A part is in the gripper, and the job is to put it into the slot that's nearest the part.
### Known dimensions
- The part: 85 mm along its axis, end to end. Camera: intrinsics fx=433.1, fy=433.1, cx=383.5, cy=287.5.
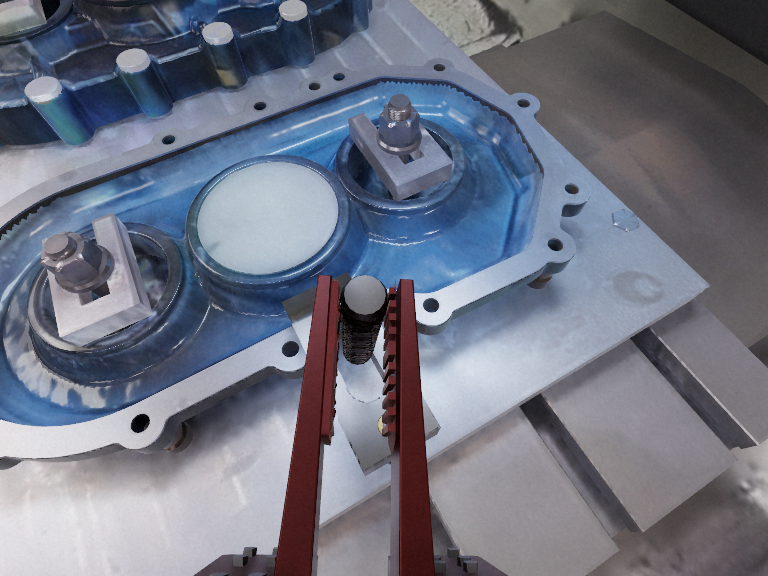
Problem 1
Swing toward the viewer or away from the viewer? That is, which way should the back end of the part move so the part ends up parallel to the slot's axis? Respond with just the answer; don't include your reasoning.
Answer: away
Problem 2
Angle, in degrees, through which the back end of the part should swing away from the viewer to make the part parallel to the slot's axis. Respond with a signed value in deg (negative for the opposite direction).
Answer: 10
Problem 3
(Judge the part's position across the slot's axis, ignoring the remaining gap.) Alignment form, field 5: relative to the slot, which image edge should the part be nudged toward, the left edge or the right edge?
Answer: Left edge
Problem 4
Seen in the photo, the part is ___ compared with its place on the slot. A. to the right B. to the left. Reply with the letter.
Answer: A
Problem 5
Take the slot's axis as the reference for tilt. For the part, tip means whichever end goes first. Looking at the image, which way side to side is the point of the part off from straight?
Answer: Left
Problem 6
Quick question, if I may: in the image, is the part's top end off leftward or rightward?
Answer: It is off 3° rightward.
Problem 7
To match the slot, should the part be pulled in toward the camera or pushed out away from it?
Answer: Pulled in
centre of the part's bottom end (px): (357, 349)
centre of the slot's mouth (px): (353, 356)
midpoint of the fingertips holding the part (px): (364, 293)
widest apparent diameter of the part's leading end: 31 px
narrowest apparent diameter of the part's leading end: 30 px
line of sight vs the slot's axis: 20°
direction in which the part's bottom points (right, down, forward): [-0.08, 0.33, 0.94]
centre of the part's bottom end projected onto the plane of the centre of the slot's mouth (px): (358, 352)
